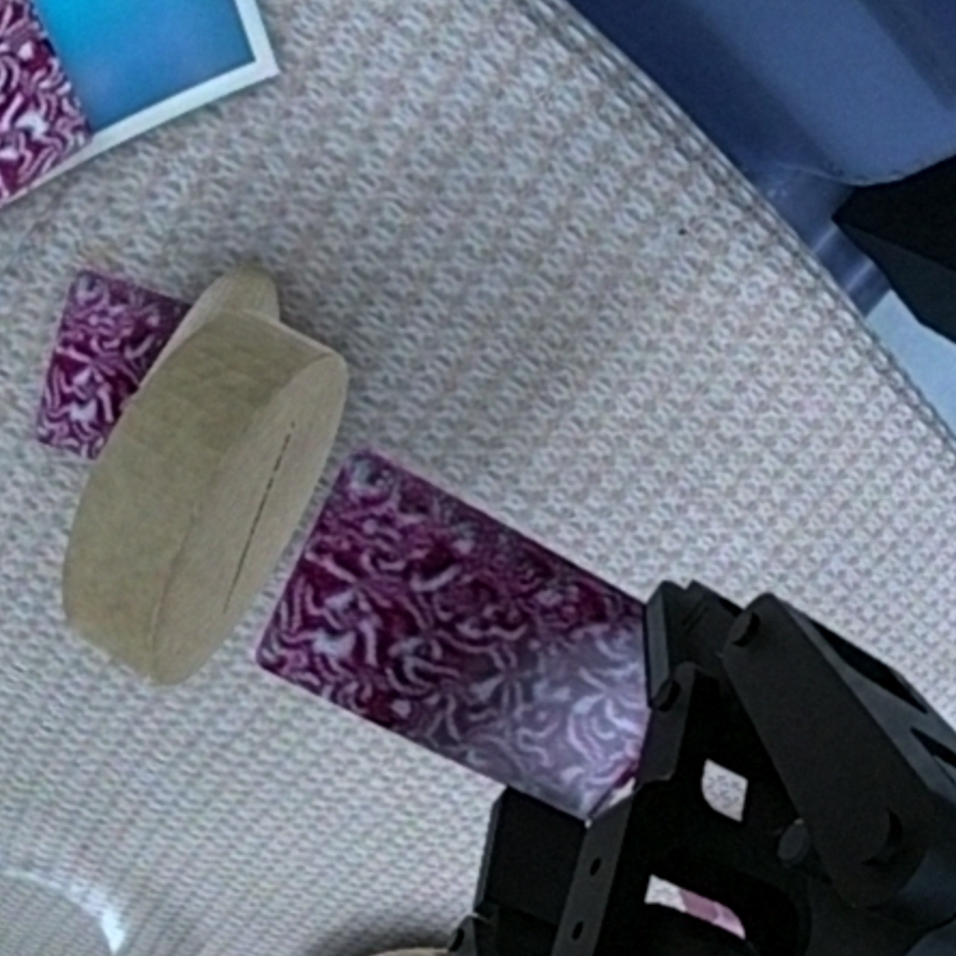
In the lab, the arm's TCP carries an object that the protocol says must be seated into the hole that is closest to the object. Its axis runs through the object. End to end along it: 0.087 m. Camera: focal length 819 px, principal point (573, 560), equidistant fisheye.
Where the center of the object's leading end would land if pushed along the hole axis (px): (214, 513)
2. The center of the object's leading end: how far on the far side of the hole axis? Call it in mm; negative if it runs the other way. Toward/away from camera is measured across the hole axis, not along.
-34.0
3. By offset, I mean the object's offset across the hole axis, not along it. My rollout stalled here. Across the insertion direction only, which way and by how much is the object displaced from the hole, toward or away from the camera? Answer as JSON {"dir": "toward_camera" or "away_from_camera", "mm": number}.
{"dir": "toward_camera", "mm": 34.0}
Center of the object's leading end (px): (297, 560)
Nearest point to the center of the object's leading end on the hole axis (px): (325, 563)
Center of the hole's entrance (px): (255, 524)
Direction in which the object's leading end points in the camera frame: [-0.85, -0.47, -0.22]
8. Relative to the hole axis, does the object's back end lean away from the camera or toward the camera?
Away
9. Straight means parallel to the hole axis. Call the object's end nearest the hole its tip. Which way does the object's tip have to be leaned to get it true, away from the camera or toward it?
Away
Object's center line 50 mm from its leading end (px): (512, 674)
